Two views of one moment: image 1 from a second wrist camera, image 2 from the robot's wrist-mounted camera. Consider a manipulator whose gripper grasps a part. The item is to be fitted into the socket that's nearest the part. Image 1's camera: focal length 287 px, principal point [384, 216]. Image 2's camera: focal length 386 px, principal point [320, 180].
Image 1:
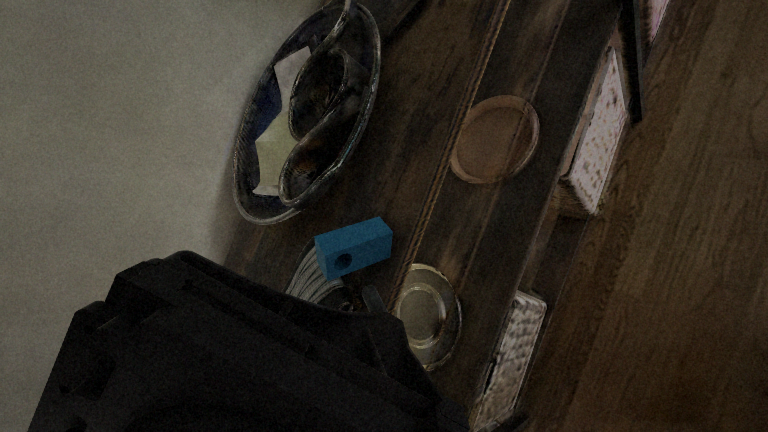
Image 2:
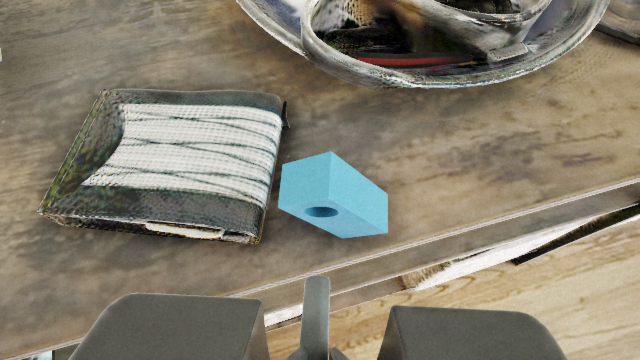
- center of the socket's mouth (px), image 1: [343, 262]

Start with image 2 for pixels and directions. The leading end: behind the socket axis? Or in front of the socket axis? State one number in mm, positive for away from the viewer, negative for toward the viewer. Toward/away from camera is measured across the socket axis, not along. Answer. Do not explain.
7

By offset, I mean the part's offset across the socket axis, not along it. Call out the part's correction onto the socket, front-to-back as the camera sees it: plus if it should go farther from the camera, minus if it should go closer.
-7 mm
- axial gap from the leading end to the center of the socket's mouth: 28 mm
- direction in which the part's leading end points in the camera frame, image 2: [0.05, -0.83, 0.55]
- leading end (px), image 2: [317, 277]

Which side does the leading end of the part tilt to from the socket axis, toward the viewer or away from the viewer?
away

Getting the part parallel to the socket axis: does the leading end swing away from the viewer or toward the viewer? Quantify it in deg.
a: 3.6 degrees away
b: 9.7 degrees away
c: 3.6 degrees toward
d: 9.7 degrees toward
d
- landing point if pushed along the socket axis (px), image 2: [321, 216]
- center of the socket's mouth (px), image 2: [321, 212]
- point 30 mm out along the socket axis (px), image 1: [361, 291]
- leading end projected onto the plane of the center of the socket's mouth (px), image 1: [350, 262]
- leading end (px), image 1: [367, 289]
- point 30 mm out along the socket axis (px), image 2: [316, 279]
